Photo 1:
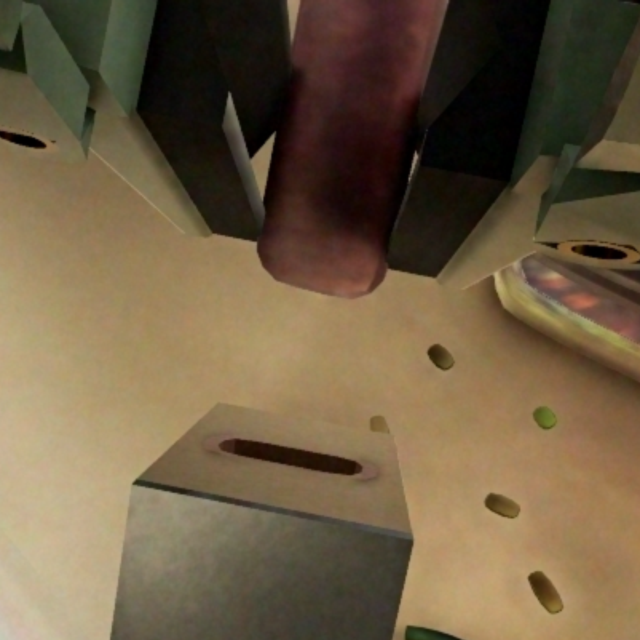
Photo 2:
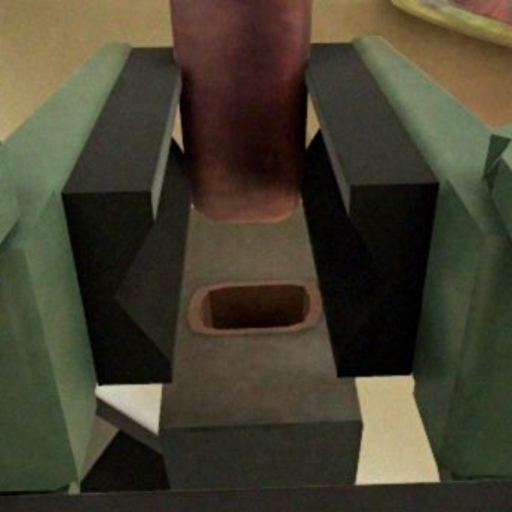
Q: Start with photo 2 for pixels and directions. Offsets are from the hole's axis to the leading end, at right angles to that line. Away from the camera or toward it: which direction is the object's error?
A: Toward the camera.
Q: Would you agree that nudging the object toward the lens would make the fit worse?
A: Yes
